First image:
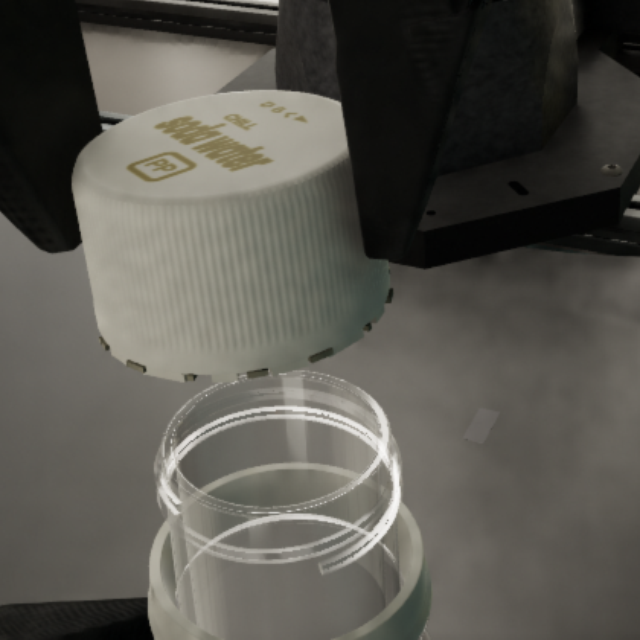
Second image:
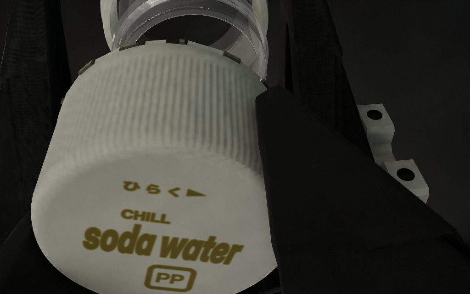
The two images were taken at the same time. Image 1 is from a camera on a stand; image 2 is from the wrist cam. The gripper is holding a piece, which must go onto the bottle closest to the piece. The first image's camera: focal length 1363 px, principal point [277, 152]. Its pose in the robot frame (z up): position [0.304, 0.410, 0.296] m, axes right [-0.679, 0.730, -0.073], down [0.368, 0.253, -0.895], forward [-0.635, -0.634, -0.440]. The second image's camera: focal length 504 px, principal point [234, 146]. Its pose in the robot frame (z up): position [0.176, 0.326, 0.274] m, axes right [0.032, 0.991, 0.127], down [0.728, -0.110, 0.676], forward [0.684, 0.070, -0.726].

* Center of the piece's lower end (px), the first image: [244, 303]
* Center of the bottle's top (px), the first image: [275, 436]
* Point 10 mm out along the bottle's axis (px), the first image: [268, 358]
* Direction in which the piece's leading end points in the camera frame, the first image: [0.13, 0.92, 0.37]
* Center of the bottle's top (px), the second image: [193, 76]
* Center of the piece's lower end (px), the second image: [173, 134]
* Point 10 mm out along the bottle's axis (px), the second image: [197, 115]
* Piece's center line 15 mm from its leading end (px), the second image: [166, 218]
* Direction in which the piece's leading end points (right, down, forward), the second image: [-0.04, -0.67, 0.74]
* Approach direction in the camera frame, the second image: [-0.13, -0.68, 0.73]
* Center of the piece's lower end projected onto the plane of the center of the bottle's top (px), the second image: [170, 74]
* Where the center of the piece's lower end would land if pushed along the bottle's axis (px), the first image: [256, 419]
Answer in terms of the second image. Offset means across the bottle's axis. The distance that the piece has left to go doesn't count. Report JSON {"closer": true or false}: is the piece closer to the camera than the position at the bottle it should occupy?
{"closer": true}
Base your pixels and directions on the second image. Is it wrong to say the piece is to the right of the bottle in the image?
Yes
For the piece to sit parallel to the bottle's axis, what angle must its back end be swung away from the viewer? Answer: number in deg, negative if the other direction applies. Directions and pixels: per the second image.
0.6
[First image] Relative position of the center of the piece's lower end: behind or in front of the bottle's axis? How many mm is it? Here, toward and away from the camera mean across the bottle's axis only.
Behind, 3.3 mm
